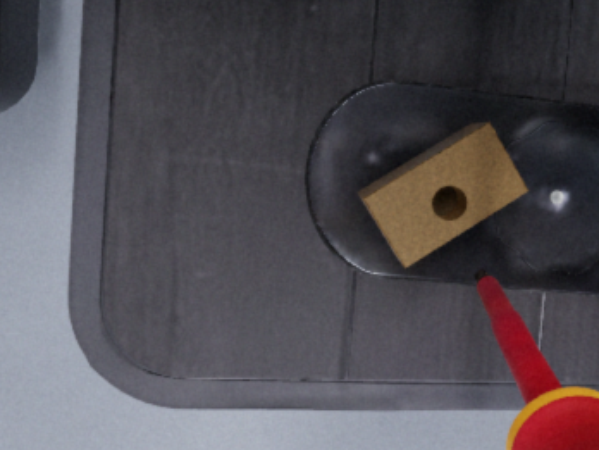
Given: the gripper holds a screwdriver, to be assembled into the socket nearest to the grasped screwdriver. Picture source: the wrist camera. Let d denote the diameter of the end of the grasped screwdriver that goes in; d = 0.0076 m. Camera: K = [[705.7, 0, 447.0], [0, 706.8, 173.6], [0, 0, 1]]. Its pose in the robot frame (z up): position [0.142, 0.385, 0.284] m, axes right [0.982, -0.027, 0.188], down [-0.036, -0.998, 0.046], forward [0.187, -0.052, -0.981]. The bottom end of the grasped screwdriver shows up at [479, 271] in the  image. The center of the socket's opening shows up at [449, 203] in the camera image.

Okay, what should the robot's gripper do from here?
Tilt the screwdriver's rear end 4 degrees right and 8 degrees up in the image, pivoting on its leading end. Shift the screwdriver 9.6 mm left and 23.7 mm up in the image. Then guide it straight in.

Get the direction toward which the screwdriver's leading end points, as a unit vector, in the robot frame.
[0.08, 0.14, -0.99]

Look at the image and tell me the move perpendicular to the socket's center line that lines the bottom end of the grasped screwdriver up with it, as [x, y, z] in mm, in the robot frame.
[-9.0, 24.0, 0.0]

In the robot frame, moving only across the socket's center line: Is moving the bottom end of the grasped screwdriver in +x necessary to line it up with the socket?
No
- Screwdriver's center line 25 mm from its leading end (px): [492, 297]
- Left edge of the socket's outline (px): [432, 203]
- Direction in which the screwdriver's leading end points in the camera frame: [-0.12, -0.19, 0.97]
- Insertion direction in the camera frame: [-0.19, -0.05, 0.98]

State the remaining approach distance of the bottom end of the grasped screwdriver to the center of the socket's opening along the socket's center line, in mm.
Hard to tell when looking along the axis: about 0 to 25 mm. A side view would settle it.
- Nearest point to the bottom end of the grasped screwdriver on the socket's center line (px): [453, 204]
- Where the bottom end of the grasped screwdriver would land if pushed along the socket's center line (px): [475, 268]
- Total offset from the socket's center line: 25.6 mm
